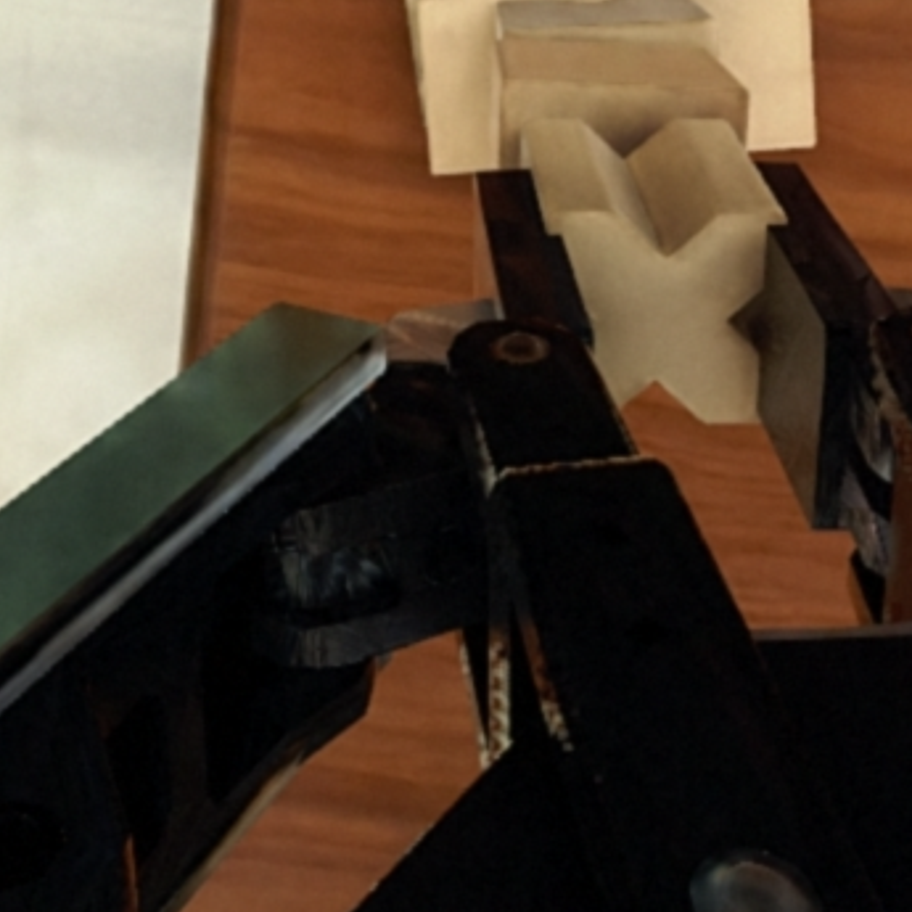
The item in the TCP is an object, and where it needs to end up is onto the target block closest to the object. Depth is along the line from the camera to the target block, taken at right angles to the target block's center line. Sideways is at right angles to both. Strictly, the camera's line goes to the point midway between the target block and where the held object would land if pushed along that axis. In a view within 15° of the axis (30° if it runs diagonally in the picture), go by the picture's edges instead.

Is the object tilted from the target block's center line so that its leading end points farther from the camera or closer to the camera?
Closer
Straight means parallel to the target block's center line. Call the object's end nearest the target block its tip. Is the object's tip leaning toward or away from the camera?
It's leaning toward the camera.
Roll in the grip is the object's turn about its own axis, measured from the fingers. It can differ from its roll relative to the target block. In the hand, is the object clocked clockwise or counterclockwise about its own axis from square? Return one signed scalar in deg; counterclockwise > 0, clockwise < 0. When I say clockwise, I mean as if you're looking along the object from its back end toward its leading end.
-2
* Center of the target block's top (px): (619, 203)
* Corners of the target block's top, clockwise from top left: (500, 78), (753, 88), (737, 326), (490, 315)
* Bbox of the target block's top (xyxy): [490, 78, 753, 326]
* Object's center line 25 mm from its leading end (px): (661, 320)
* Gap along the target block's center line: 0.42 cm
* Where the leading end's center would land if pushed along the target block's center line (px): (615, 204)
